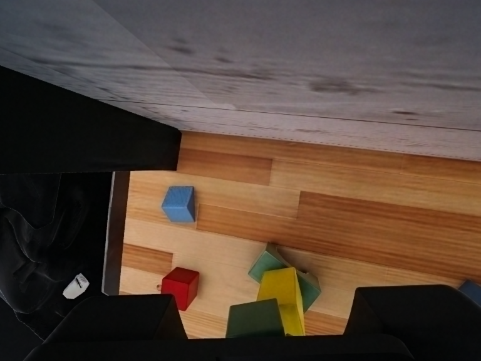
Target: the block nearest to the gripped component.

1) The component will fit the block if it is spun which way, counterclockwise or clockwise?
counterclockwise
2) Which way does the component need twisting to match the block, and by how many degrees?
Counterclockwise, 3°
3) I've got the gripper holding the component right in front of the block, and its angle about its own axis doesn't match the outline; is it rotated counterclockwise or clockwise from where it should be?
It's rotated 3° clockwise from where it should be.
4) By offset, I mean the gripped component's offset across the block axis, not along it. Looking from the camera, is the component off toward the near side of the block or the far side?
Near side
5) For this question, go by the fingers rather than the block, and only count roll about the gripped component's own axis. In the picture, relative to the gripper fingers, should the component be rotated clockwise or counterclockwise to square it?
It should be rotated clockwise.
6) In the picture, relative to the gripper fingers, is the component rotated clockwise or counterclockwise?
It's rotated counterclockwise.
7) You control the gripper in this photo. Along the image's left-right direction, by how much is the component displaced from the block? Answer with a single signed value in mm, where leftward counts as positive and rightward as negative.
+13.8 mm
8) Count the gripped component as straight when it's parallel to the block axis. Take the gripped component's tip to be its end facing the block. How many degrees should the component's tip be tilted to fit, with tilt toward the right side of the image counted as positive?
10°
